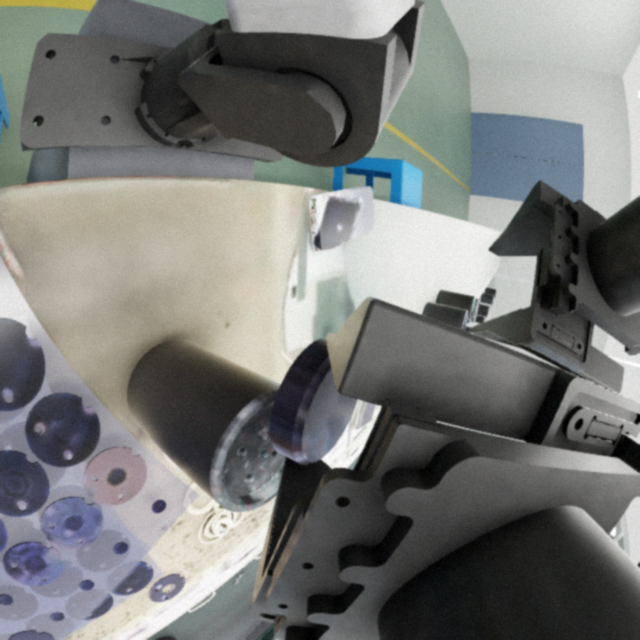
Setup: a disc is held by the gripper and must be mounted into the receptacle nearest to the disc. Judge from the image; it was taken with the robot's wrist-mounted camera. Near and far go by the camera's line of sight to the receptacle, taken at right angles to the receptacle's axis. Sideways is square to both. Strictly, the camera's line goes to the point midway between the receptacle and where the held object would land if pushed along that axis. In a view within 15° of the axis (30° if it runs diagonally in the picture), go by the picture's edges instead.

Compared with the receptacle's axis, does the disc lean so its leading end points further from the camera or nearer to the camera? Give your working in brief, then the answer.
If it were straight, the disc would be seen about 60° from end-on
It's seen about 65° from end-on
Its back end leans 65 - 60 = 5° further from the camera, so its leading end points nearer to the camera
Answer: Nearer
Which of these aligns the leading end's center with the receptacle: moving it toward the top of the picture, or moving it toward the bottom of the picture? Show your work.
Leading end at (310, 398), receptacle at (270, 455)
Gap along the axis ≈ 11.7 mm
Pushed straight in, it lands at (290, 389)
Its miss has a component of 67.9 px toward the top of the picture
Scale that way ≈ 1.99 px/mm
Offset = 67.9 / 1.99 = 34.1 mm
Answer: Down
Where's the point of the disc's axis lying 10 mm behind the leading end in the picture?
(328, 406)
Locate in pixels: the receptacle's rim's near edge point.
(233, 442)
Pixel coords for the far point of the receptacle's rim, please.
(297, 464)
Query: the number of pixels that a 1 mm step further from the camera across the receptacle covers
1.1
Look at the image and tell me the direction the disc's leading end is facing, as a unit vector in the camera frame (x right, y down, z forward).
[-0.85, -0.24, 0.48]
